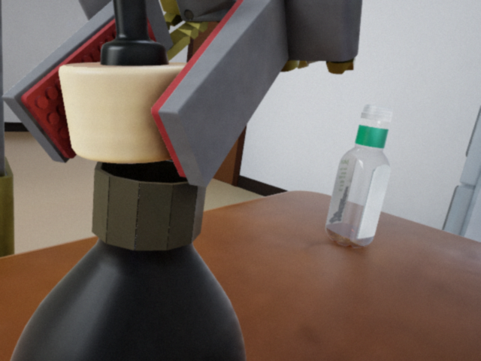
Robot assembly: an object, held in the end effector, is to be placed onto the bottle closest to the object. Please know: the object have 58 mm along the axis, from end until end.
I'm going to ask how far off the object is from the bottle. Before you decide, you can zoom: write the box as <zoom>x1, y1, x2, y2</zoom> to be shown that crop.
<zoom>20, 0, 290, 270</zoom>
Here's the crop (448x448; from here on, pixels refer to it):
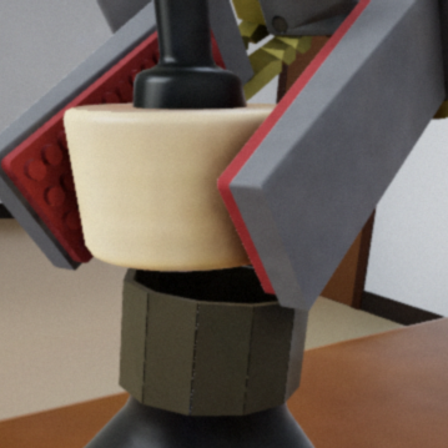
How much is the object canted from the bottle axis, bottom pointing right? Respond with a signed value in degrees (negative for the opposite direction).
9.2
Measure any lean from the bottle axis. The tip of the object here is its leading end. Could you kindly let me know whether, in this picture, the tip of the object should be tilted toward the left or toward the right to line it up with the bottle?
The tip should be tilted toward the left.
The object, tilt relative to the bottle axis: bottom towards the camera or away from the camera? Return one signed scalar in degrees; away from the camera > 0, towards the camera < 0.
5.5
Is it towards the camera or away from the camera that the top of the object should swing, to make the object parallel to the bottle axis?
Away
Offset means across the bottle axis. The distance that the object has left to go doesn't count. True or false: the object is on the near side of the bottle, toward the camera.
False
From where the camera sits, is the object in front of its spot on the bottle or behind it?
behind
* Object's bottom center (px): [204, 240]
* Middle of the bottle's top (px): [221, 280]
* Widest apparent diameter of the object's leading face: 225 px
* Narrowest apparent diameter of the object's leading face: 57 px
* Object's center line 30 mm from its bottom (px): [186, 53]
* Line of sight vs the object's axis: 75.1 deg
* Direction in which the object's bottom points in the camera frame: [-0.01, 0.93, 0.36]
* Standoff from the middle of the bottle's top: 6.5 mm
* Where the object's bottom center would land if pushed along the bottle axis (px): [201, 276]
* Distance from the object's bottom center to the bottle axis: 3.9 mm
